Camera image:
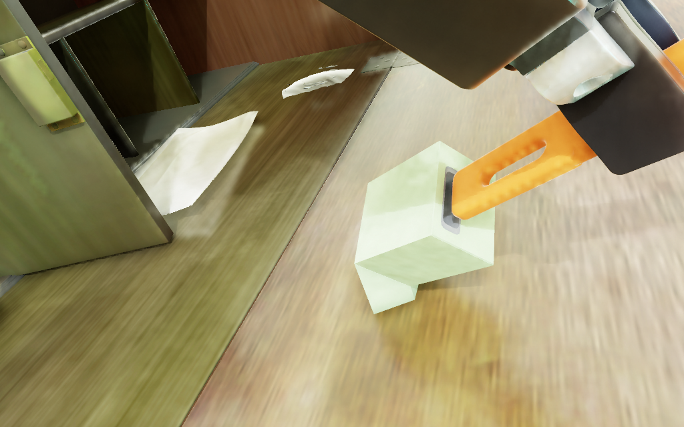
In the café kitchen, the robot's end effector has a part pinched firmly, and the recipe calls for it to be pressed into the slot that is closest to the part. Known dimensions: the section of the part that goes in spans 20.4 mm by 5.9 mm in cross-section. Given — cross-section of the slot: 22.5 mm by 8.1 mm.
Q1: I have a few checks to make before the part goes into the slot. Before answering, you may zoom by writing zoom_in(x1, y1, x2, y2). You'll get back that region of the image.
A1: zoom_in(440, 120, 630, 310)
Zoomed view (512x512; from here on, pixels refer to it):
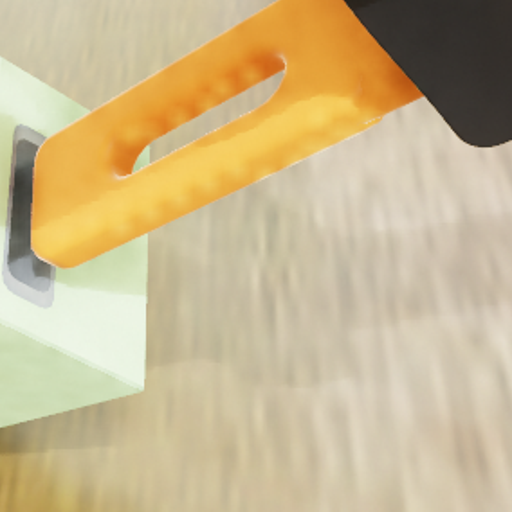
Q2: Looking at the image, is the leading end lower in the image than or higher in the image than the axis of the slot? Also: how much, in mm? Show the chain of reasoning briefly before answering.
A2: Leading end at (43, 210), slot at (33, 213)
Gap along the axis ≈ 1.6 mm
Pushed straight in, it lands at (34, 214)
Its miss has a component of 0.6 px toward the bottom of the picture
Scale that way ≈ 7.19 px/mm
Offset = 0.6 / 7.19 = 0.1 mm
Answer: 0.1 mm lower
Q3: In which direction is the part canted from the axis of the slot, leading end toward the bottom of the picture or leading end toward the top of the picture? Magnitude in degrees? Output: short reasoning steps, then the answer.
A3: Leading end at (43, 210)
30 mm back along its center line: (222, 112)
If it were straight, that would be at (229, 129)
The difference has a component of 17.9 px toward the top of the picture
At about 8.41 px/mm, that's 17.9 / 8.41 = 2.1 mm
Its back end leans asin(2.1 / 30) = 4° that way, so its leading end points toward the bottom of the picture
Answer: 4 deg down
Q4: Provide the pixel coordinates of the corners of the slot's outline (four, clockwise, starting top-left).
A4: (17, 134), (58, 157), (49, 296), (6, 274)
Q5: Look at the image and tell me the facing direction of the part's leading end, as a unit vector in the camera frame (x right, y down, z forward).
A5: [-0.52, 0.36, 0.78]
